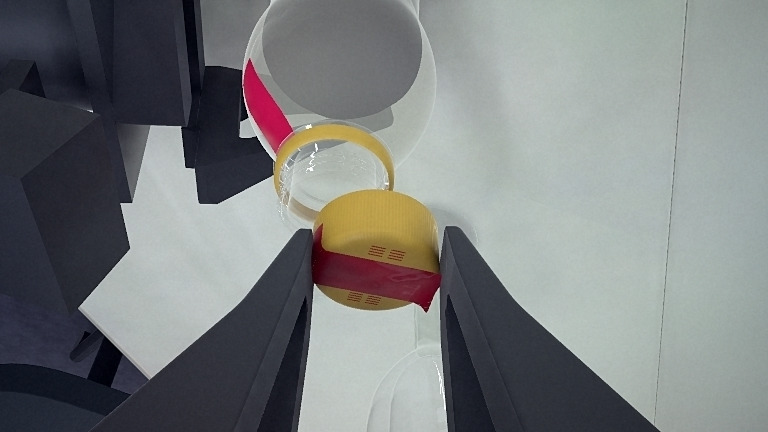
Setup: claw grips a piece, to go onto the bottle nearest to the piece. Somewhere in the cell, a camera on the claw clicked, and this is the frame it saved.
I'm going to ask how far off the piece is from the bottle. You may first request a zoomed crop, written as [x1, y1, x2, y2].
[170, 82, 520, 432]
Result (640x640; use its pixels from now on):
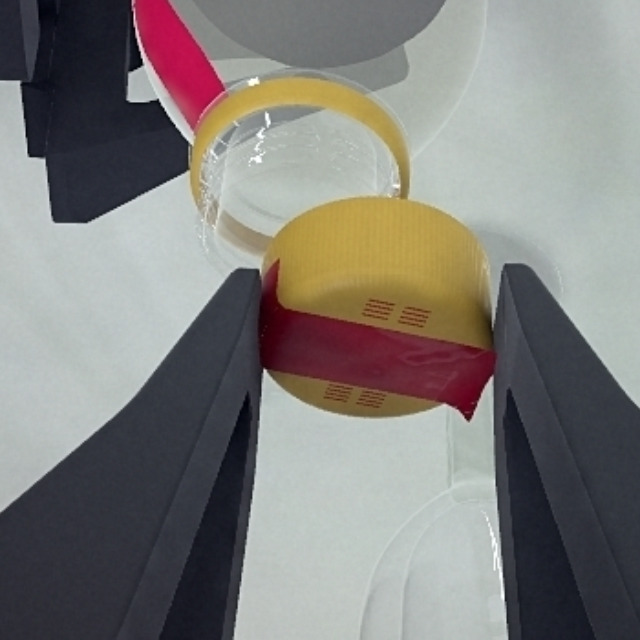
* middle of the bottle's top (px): [296, 243]
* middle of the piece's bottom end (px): [375, 277]
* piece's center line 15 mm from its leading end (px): [374, 370]
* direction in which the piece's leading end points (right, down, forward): [0.00, -0.73, 0.69]
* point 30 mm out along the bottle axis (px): [282, 425]
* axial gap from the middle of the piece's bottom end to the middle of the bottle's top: 4.7 mm
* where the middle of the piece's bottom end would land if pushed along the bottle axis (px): [375, 252]

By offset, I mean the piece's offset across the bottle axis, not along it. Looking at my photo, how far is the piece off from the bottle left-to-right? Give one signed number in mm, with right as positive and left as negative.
+10.6 mm

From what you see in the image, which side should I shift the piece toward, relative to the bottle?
The left

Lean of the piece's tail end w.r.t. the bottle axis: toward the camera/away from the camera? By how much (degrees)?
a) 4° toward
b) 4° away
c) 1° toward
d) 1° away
b

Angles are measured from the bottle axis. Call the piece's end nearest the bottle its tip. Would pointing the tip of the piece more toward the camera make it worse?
Yes

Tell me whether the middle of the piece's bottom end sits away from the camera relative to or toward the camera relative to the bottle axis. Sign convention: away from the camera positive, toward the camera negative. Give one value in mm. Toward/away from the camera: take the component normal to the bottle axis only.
1.2
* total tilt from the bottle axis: 4°
